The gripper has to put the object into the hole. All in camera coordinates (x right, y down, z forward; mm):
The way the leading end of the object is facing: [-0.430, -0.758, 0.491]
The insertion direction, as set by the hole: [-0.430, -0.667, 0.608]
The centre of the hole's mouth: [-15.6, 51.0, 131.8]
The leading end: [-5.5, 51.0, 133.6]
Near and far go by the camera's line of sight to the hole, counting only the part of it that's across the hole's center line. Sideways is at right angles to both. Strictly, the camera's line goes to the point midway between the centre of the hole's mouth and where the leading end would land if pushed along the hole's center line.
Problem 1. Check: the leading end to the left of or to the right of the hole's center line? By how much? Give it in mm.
Right, 9.5 mm
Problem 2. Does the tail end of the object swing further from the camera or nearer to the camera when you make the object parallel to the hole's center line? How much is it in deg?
Nearer, 8°
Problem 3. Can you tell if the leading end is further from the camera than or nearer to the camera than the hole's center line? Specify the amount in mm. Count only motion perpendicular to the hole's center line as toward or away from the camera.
Further, 2.3 mm
